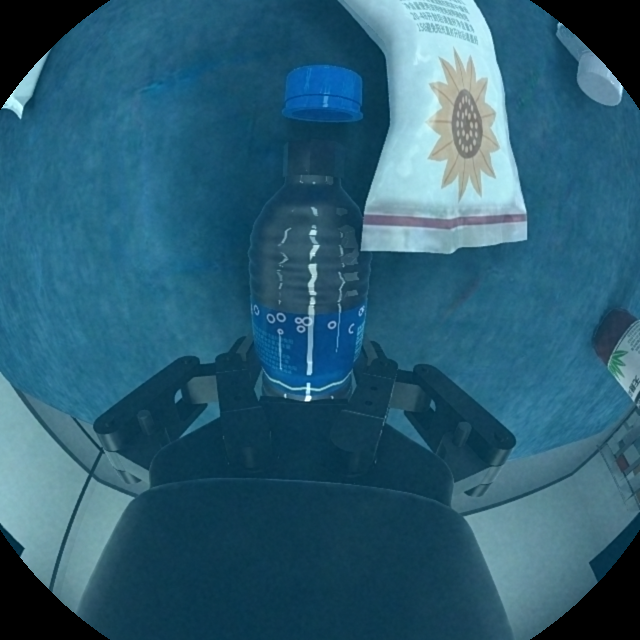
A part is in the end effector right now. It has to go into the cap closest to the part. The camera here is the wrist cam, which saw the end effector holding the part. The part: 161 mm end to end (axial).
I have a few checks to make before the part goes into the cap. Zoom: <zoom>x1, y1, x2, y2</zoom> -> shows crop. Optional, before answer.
<zoom>230, 50, 490, 310</zoom>
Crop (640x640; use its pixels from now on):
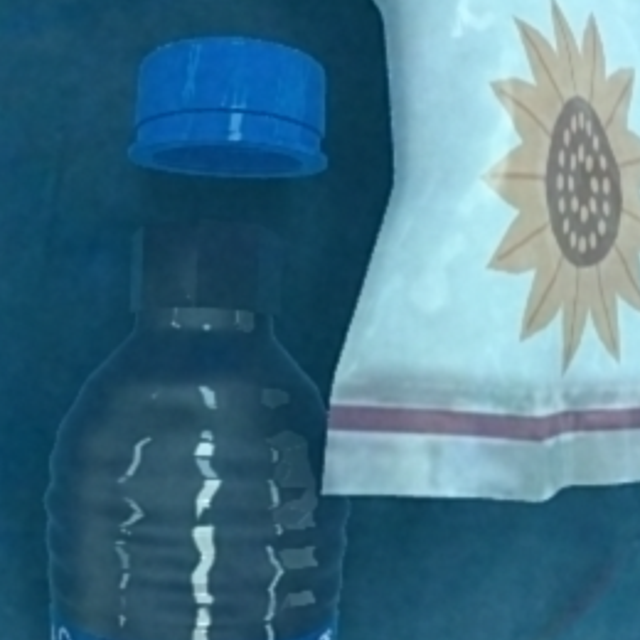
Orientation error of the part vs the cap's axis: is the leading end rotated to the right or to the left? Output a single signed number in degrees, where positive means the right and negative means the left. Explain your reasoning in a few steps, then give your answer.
Leading end at (207, 234)
50 mm back along its center line: (197, 505)
If it were straight, that would be at (195, 497)
The difference has a component of 2.7 px to the right
At about 5.31 px/mm, that's 2.7 / 5.31 = 0.5 mm
Its back end leans asin(0.5 / 50) = 1° that way, so its leading end points to the left
=> -1
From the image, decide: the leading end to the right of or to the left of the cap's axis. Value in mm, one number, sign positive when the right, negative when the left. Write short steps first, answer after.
Leading end at (207, 234), cap at (227, 160)
Gap along the axis ≈ 13.2 mm
Pushed straight in, it lands at (211, 164)
Its miss has a component of 15.7 px to the left
Scale that way ≈ 5.97 px/mm
Offset = 15.7 / 5.97 = 2.6 mm
=> -2.6
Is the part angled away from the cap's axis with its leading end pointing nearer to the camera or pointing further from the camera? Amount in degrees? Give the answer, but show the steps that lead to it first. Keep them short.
If it were straight, the part would be seen about 85° from end-on
It's seen about 78° from end-on
Its back end leans 85 - 78 = 7° nearer to the camera, so its leading end points further from the camera
=> further, 7°
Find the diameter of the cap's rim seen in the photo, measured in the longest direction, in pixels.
152 px
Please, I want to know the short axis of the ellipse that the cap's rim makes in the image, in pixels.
27 px
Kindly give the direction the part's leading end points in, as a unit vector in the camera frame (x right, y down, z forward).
[0.04, -0.90, -0.44]
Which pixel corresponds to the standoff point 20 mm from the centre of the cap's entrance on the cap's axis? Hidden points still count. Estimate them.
(220, 271)
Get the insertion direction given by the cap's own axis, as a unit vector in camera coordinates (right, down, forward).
[0.05, -0.84, -0.54]
